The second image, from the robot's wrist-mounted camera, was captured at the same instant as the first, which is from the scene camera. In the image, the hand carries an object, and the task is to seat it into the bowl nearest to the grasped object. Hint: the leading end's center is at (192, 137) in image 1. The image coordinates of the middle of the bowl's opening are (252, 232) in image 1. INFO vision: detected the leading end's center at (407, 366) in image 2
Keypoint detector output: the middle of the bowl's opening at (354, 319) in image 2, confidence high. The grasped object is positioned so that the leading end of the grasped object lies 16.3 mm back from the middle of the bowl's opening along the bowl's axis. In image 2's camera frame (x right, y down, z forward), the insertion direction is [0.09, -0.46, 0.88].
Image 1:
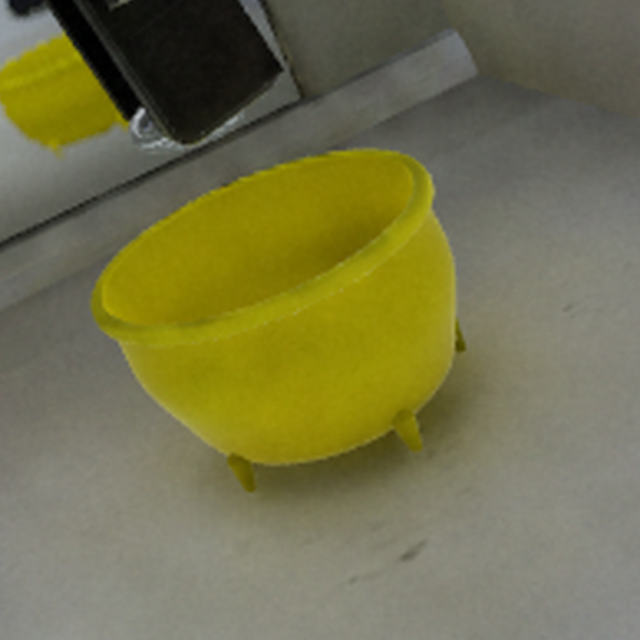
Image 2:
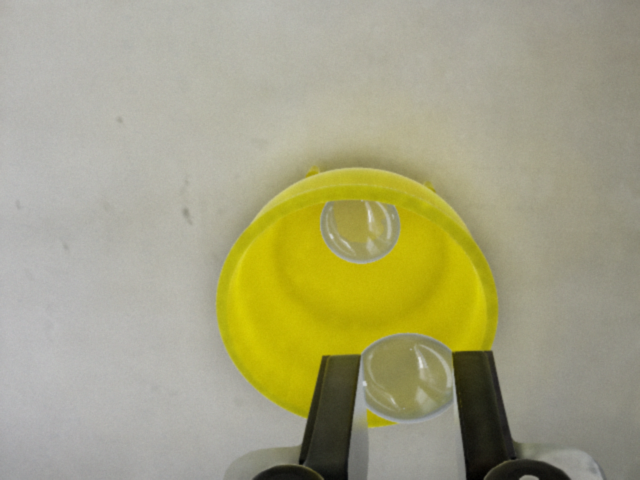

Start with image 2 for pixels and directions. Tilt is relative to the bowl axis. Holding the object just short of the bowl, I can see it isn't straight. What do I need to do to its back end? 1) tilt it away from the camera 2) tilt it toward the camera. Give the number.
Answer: 2

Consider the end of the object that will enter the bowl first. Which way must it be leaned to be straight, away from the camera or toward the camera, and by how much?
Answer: Away from the camera, 6°

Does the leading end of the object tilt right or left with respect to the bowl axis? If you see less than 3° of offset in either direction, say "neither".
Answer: neither

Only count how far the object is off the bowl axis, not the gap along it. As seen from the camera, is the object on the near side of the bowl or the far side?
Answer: near

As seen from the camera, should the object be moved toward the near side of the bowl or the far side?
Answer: far
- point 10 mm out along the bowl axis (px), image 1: (228, 180)
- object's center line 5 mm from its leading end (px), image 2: (407, 385)
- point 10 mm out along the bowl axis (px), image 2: (352, 347)
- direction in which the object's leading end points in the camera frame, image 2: [0.08, -0.56, 0.83]
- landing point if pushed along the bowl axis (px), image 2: (405, 318)
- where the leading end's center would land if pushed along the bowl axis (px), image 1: (229, 219)
